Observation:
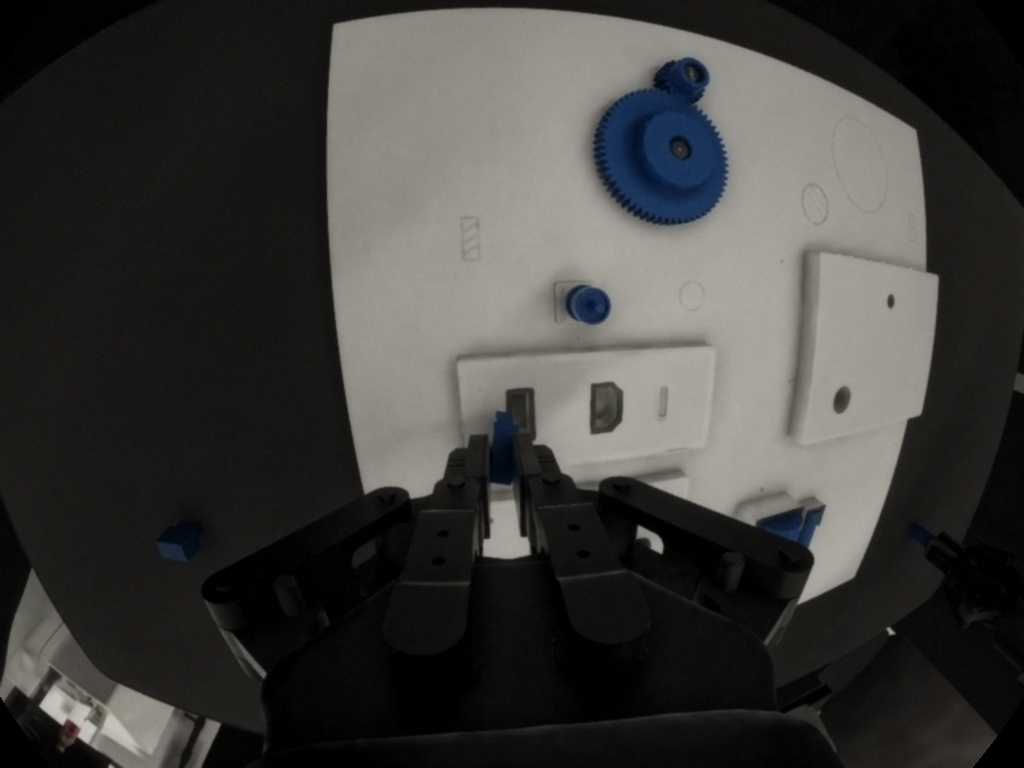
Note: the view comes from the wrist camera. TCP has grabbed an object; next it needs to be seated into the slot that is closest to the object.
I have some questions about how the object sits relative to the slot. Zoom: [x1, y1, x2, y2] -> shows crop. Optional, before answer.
[430, 360, 560, 490]
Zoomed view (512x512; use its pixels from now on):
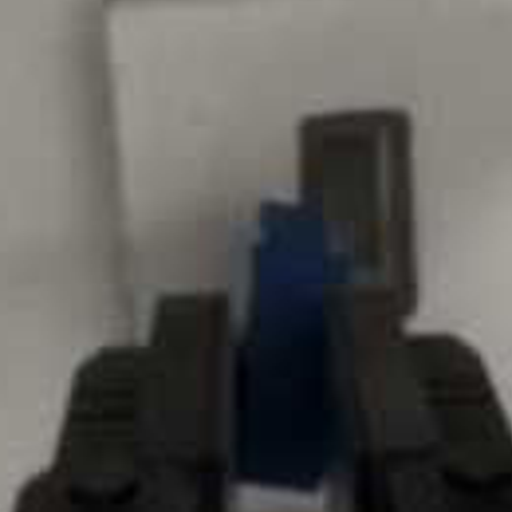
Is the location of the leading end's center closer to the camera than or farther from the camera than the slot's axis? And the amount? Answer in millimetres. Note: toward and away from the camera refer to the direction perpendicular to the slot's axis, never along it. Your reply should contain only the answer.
farther, 2 mm
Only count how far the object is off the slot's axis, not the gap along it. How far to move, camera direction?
2 mm toward the camera.
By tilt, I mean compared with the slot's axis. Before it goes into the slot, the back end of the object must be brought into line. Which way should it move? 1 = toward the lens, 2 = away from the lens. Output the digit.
1
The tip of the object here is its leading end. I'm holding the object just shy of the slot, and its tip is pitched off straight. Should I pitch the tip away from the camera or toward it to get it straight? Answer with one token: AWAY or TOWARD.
AWAY
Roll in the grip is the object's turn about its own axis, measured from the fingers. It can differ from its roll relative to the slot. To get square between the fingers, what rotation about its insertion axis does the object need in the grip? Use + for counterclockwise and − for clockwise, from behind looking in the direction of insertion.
13°
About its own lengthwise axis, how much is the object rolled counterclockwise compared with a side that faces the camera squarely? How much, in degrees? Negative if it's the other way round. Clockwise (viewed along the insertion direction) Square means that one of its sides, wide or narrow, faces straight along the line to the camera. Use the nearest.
-14
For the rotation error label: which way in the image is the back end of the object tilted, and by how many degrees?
Left, 6°
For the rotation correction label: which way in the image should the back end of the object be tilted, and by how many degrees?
Right, 6°
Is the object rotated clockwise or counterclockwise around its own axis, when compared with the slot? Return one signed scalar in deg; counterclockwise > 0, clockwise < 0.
-14
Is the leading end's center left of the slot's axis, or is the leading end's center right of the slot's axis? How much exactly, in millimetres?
left, 10 mm
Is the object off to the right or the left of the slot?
It's off to the left.
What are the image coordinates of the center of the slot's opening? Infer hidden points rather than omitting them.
(358, 220)
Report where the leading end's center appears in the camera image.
(273, 277)
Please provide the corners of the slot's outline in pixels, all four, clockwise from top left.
(318, 135), (390, 130), (395, 302), (326, 308)
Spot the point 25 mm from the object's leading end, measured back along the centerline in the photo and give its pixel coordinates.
(281, 440)
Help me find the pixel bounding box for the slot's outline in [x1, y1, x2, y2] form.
[318, 130, 395, 308]
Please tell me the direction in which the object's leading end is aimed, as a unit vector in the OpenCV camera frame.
[-0.06, -0.50, 0.86]
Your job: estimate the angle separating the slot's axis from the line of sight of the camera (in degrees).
21°
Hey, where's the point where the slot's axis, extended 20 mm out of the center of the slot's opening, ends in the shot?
(384, 292)
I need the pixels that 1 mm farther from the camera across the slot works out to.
8.8
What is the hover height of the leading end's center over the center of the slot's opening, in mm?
5 mm
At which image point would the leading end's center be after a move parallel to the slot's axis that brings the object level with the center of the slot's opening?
(269, 259)
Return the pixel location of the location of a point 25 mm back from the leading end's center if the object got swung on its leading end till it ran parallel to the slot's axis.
(294, 381)
